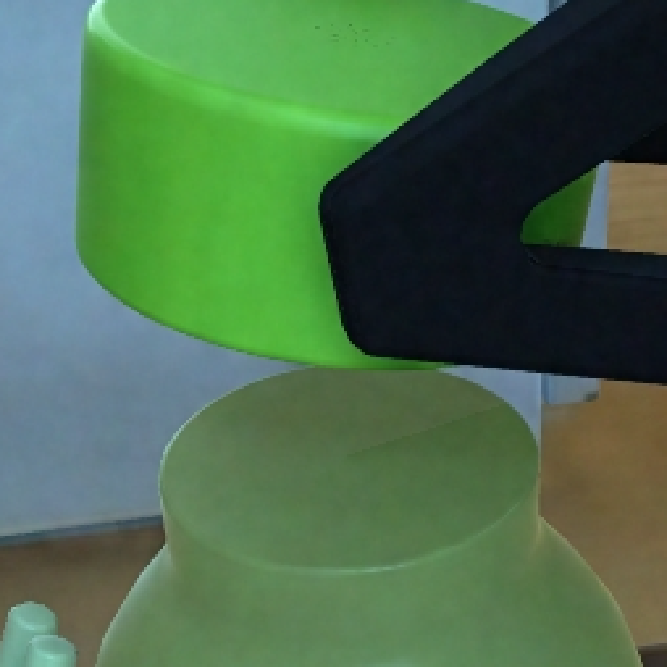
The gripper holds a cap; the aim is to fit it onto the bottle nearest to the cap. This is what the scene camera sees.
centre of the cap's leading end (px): (323, 264)
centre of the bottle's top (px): (347, 454)
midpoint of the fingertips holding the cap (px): (256, 160)
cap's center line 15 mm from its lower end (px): (343, 112)
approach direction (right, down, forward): [0.06, 0.78, 0.63]
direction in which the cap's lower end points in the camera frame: [-0.13, 0.82, 0.56]
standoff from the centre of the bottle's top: 2.41 cm
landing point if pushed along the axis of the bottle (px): (338, 470)
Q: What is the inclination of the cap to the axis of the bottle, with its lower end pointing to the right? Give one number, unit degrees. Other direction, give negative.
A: -11
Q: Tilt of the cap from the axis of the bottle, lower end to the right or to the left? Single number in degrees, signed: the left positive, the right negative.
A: 11
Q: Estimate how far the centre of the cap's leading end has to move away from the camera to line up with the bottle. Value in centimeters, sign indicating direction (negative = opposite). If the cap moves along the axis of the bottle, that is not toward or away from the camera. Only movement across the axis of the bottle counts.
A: 0.30
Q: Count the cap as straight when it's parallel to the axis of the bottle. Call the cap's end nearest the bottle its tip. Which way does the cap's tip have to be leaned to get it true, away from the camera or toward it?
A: Away
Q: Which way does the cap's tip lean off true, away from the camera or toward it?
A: Toward
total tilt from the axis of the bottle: 12°
